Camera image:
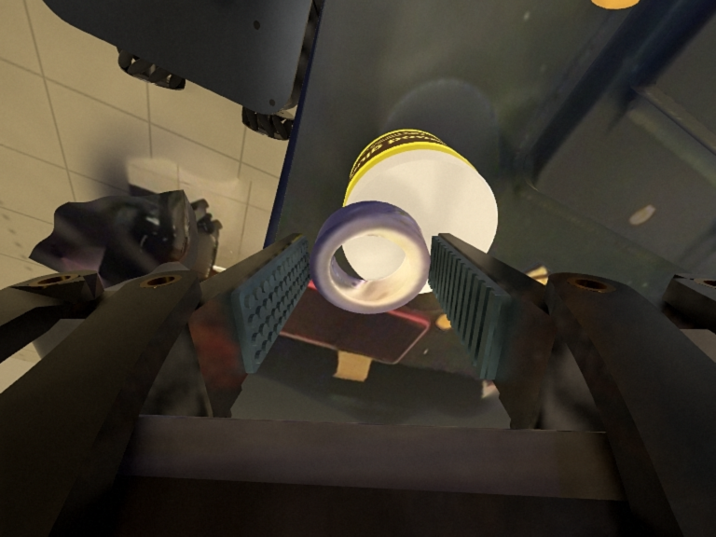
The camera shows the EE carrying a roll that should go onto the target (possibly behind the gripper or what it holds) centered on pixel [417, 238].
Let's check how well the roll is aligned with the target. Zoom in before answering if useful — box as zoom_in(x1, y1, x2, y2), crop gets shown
zoom_in(90, 0, 500, 410)
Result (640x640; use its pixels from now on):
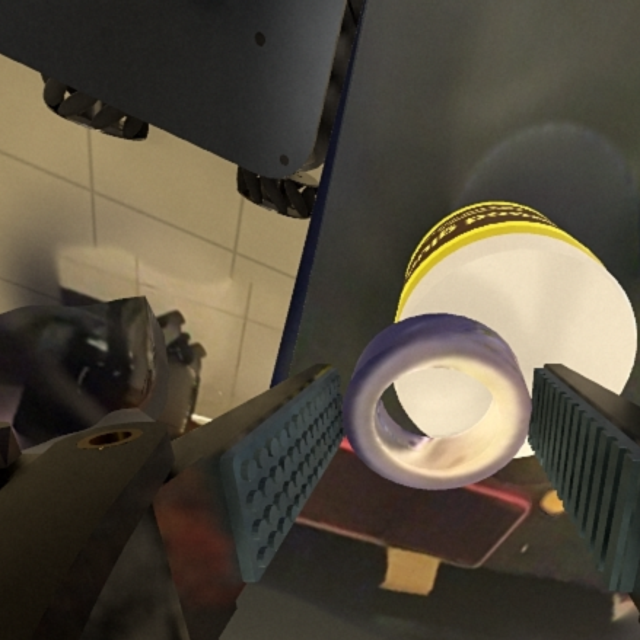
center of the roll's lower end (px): (436, 393)
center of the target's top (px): (510, 372)

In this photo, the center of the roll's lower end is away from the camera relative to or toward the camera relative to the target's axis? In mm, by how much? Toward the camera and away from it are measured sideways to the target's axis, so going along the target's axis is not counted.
away, 2.6 mm

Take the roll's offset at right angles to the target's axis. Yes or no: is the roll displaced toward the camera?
No
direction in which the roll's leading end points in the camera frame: [0.03, -0.58, 0.82]
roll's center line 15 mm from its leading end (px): (436, 420)

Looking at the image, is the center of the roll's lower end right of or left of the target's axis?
left

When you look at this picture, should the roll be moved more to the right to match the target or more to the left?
right
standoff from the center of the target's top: 2.0 mm
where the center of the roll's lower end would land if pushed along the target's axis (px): (436, 390)
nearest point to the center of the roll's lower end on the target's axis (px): (511, 375)

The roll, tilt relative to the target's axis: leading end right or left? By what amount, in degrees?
left, 1 deg
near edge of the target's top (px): (501, 247)
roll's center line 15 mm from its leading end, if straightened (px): (436, 420)
